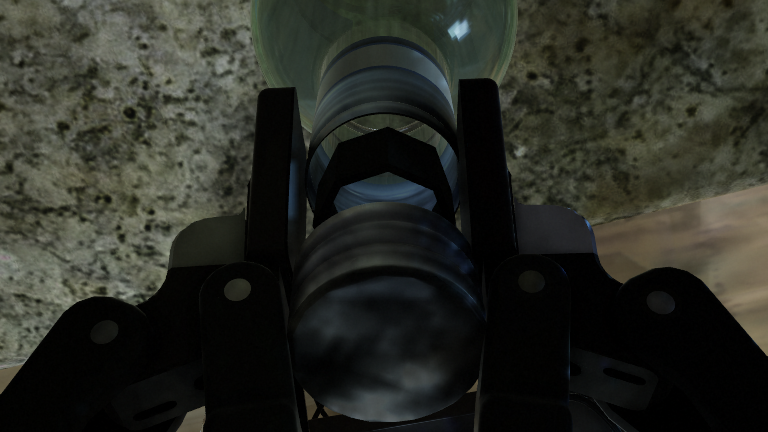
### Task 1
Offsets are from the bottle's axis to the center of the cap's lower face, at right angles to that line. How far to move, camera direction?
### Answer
3.1 mm toward the camera.
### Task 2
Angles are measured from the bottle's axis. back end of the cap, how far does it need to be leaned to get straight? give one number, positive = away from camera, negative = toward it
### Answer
-4.2°
